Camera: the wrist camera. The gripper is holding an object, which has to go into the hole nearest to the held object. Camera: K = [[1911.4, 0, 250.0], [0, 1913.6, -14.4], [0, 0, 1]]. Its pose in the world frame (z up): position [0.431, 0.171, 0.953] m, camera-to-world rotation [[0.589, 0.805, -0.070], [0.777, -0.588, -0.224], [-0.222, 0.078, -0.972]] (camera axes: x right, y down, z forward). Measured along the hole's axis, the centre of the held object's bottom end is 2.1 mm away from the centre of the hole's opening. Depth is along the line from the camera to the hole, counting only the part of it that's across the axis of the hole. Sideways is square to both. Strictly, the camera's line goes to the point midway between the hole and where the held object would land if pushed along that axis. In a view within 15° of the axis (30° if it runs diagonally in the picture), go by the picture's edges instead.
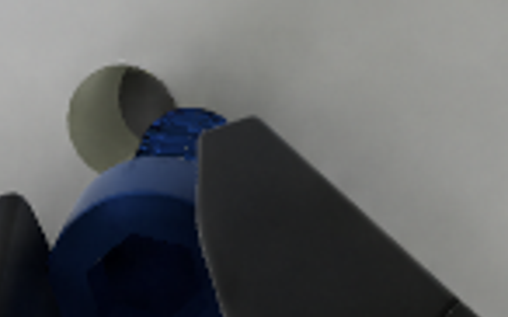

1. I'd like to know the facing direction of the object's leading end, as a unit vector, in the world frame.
[-0.19, -0.04, -0.98]
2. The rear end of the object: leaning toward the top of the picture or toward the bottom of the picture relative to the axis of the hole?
Down
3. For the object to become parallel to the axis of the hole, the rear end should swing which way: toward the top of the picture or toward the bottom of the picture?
Up
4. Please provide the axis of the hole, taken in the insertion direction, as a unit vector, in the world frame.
[0.00, 0.00, -1.00]
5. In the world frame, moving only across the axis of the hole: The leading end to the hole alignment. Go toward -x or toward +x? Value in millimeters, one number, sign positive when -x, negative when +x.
5.5
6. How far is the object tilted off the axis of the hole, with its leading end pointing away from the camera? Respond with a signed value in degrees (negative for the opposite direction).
3.4
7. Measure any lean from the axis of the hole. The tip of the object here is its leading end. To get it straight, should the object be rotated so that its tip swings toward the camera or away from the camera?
Toward the camera
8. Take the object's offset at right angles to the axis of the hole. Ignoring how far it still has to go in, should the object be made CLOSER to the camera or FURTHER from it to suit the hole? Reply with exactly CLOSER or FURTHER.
FURTHER
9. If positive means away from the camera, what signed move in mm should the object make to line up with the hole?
+4.2 mm
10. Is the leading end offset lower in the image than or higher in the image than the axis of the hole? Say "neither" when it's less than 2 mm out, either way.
Lower
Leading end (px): (192, 157)
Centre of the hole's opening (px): (122, 122)
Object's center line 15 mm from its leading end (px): (170, 221)
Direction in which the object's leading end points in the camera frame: [0.07, -0.21, 0.97]
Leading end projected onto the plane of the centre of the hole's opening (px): (199, 152)
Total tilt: 11.4°
